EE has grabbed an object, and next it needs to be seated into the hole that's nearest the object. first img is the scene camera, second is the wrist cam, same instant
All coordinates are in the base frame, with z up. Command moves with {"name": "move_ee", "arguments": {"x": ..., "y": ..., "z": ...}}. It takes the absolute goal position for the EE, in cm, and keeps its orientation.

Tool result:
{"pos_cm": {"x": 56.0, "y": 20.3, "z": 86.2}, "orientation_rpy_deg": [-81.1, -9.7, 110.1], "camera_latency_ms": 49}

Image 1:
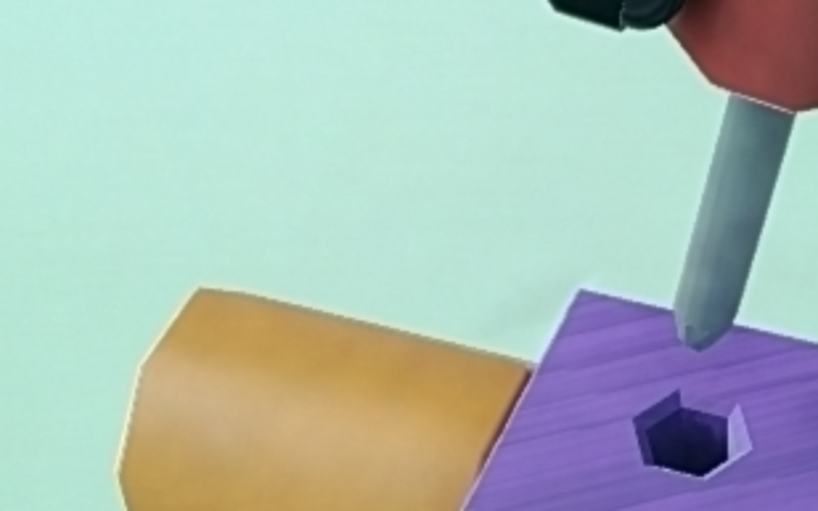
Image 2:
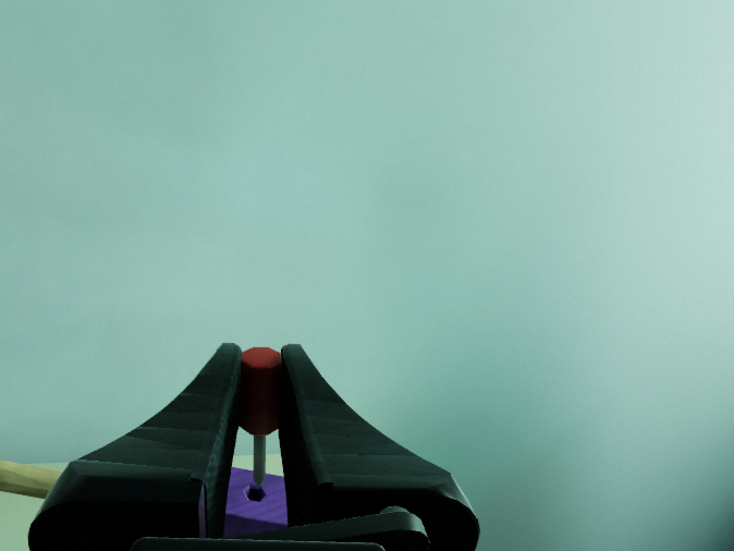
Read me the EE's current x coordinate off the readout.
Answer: 56.0 cm
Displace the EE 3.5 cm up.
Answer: {"name": "move_ee", "arguments": {"x": 56.0, "y": 20.3, "z": 89.7}}
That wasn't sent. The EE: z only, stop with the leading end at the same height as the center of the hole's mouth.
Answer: {"name": "move_ee", "arguments": {"x": 56.0, "y": 20.3, "z": 85.6}}
